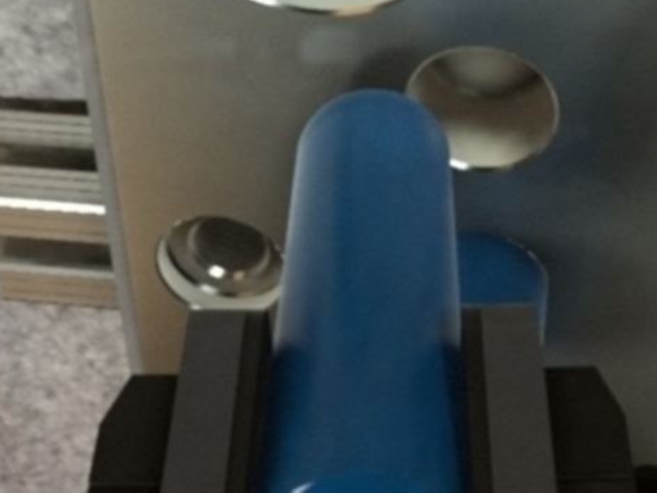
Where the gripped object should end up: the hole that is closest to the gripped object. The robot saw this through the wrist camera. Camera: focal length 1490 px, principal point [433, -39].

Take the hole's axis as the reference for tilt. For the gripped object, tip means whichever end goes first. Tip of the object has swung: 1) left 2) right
1
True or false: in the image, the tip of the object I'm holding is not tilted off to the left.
False
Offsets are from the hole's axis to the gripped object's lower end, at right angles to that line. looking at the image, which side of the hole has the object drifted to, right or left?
left
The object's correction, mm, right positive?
12 mm
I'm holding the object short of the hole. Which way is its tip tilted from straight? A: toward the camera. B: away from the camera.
B
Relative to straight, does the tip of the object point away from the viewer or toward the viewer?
away
